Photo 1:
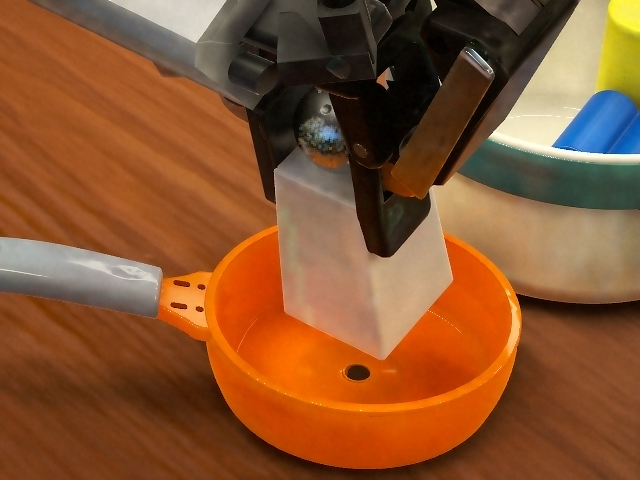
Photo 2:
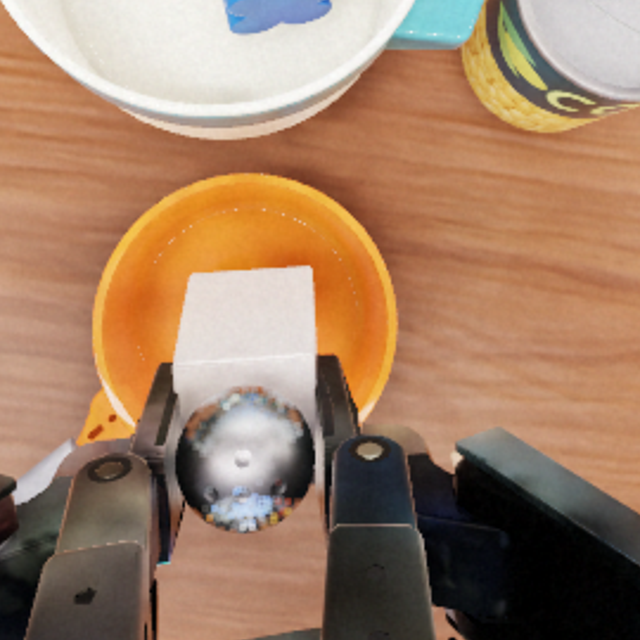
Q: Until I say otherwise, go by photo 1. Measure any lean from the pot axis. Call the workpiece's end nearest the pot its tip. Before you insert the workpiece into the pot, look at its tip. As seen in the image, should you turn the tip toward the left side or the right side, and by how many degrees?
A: The left side, 9 degrees

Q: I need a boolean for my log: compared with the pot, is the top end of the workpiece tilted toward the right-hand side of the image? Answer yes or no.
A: no

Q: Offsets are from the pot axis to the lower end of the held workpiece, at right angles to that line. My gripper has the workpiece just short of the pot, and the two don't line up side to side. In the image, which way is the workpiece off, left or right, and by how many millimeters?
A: Right, 2 mm

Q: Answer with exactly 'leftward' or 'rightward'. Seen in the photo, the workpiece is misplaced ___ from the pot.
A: rightward

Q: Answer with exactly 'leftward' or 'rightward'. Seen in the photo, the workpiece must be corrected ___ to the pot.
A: leftward

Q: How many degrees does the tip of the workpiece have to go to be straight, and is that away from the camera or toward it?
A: 11°, toward the camera

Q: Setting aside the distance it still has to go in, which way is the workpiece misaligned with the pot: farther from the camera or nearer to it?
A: Nearer
